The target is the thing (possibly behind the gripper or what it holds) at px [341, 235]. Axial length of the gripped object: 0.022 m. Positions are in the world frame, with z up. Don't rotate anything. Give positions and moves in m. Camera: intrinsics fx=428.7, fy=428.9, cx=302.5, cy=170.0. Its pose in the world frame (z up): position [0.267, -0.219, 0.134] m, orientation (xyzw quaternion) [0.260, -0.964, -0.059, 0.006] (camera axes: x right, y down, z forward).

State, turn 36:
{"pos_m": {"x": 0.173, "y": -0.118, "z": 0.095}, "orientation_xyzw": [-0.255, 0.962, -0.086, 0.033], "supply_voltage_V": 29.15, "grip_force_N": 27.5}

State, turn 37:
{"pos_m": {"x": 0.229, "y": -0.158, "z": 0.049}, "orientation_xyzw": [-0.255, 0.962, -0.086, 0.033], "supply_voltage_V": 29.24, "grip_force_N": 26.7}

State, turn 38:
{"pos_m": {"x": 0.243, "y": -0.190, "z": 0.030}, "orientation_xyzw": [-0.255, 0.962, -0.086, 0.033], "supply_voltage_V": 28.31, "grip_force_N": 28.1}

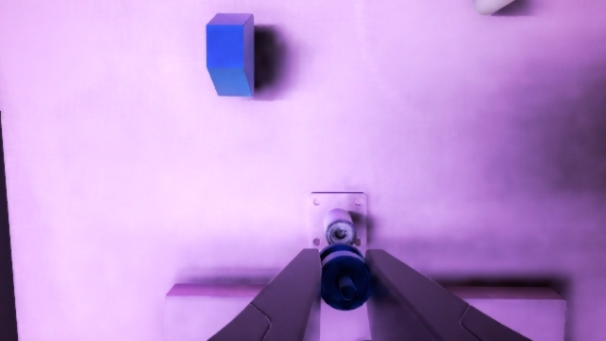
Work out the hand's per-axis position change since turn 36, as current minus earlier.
{"x": 0.070, "y": -0.072, "z": -0.065}
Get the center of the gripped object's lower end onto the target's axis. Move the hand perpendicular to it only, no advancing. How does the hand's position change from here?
{"x": 0.004, "y": -0.007, "z": 0.000}
